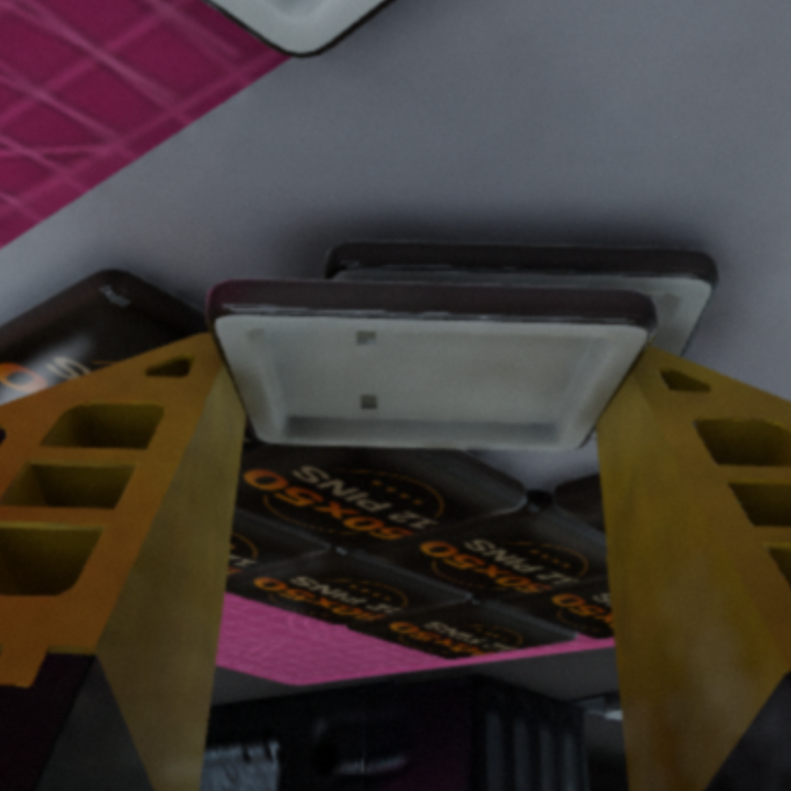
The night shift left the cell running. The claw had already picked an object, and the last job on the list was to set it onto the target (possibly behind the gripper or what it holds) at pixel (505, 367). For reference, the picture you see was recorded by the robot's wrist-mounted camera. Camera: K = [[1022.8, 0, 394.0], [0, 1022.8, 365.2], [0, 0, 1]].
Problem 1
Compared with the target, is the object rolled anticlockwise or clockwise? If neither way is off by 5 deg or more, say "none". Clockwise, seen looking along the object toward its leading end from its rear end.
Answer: none
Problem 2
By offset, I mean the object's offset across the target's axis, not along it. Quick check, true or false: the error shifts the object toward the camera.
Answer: True
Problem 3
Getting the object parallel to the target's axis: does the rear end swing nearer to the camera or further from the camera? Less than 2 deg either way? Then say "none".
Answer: nearer
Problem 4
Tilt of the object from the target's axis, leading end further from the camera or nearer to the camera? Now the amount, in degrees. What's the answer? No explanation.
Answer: 7 deg nearer
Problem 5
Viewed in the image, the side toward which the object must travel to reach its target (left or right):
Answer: Right
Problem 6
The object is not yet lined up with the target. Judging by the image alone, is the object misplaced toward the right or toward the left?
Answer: Toward the left
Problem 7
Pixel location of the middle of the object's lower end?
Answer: [424, 350]
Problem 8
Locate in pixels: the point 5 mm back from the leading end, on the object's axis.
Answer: [424, 385]
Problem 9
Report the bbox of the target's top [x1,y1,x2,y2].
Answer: [319, 264, 732, 443]
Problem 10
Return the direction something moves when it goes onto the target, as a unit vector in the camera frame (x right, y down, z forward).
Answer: [0.03, -0.88, 0.47]
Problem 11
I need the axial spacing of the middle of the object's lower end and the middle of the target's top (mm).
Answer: 4.6
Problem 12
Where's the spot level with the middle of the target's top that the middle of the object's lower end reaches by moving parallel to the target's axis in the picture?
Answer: [425, 320]
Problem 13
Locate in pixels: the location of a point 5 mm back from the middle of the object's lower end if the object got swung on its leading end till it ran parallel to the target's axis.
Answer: [424, 384]
